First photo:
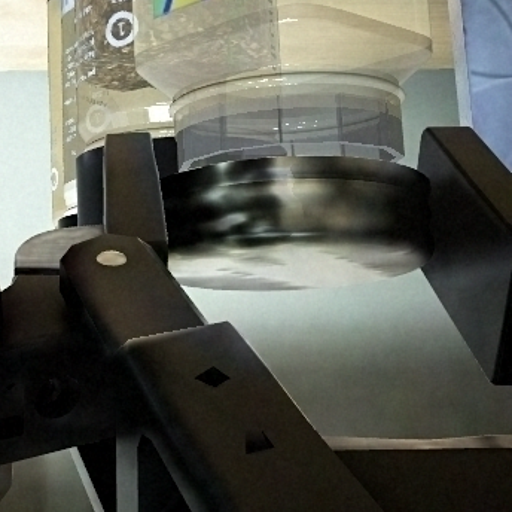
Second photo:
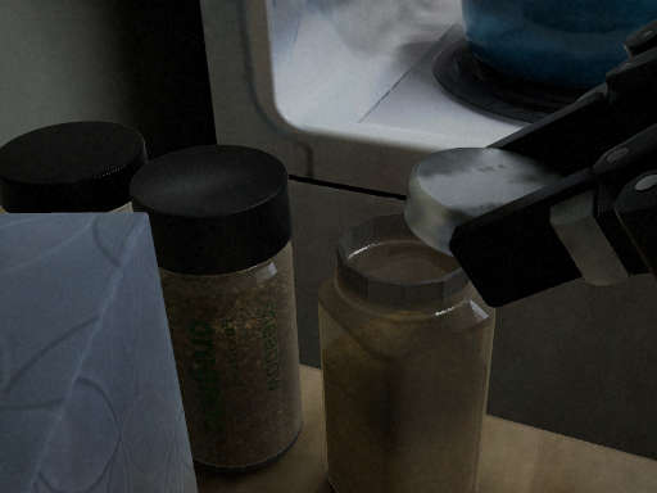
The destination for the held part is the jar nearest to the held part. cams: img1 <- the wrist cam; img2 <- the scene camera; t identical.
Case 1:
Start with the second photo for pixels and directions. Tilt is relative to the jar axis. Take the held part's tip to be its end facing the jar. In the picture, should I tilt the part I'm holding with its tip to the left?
No
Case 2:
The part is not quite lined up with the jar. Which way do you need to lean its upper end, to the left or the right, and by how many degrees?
To the left, 5°
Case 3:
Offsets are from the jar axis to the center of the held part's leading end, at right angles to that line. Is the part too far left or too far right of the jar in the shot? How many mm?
Right, 20.9 mm
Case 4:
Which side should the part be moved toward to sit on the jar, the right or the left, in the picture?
left
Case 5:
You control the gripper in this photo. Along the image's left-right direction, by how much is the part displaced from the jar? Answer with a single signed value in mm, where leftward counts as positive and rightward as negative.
-20.9 mm
